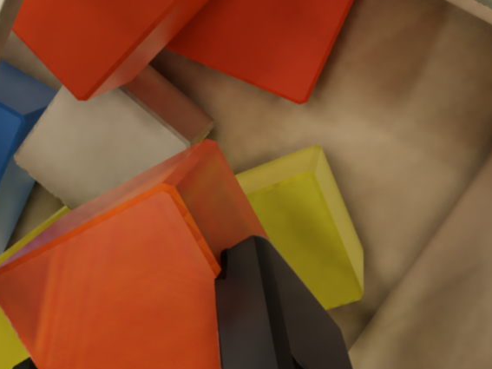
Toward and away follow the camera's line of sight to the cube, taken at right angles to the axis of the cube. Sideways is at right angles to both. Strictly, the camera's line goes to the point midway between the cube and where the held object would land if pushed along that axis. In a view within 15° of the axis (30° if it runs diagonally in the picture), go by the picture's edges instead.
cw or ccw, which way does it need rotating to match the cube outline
cw
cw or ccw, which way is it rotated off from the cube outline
ccw
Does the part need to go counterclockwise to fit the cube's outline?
No
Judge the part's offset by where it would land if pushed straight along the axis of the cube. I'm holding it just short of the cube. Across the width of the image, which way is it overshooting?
To the left.
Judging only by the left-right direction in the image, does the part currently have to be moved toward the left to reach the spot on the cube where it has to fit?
No
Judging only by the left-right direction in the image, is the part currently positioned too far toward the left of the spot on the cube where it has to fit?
Yes
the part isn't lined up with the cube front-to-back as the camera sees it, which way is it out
forward, toward the camera
